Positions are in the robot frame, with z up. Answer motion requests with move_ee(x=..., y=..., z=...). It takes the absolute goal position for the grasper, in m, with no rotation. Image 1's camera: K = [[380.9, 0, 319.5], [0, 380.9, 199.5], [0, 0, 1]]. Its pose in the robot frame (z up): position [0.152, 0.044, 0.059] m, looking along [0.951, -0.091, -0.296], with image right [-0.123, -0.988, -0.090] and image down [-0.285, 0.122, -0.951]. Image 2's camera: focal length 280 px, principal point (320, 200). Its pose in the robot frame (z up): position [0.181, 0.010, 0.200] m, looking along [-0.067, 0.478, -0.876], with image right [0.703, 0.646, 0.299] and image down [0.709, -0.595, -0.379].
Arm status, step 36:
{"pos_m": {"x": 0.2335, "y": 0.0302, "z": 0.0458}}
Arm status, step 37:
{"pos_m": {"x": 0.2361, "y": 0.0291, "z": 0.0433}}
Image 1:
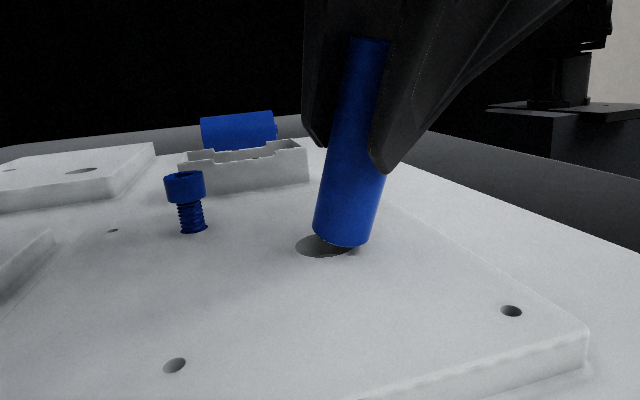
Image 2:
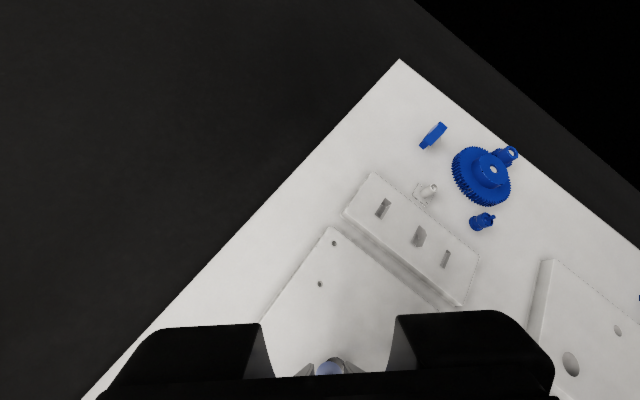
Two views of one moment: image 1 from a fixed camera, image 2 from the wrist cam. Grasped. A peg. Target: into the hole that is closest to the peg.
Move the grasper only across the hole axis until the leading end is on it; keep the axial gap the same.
move_ee(x=0.2394, y=0.0332, z=0.0433)
